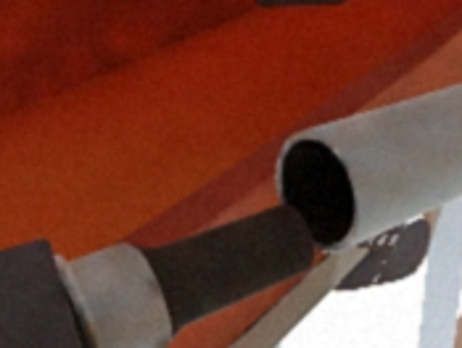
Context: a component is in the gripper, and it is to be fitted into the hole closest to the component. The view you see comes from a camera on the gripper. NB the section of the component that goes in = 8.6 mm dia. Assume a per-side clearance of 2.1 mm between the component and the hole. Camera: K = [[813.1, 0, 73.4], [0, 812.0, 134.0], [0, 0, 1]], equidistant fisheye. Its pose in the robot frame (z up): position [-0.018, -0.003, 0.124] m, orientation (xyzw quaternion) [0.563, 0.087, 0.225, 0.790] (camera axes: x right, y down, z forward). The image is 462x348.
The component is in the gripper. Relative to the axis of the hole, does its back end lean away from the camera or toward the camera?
away
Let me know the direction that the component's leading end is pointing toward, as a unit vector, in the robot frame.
[0.98, 0.18, -0.11]
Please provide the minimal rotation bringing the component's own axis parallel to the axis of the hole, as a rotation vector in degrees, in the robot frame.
[0, -8, -10]
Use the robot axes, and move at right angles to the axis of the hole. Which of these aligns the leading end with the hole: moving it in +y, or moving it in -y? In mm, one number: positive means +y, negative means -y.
-2.4
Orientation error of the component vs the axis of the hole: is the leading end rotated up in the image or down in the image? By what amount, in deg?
up, 1.0°
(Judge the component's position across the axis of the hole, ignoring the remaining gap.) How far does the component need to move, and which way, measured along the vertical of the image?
3.9 mm toward the top
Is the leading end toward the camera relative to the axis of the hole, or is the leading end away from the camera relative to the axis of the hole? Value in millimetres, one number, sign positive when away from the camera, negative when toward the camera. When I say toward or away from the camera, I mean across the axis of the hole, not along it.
-0.3
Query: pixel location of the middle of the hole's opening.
(315, 192)
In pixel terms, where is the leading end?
(298, 235)
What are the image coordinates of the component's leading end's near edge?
(312, 230)
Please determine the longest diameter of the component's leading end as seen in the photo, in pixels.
71 px
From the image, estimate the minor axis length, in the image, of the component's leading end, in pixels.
28 px
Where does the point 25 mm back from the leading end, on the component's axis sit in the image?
(96, 315)
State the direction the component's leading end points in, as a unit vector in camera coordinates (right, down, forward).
[0.93, -0.31, 0.19]
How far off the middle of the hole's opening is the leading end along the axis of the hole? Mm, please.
4.8 mm
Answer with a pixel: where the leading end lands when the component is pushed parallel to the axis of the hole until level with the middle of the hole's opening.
(328, 222)
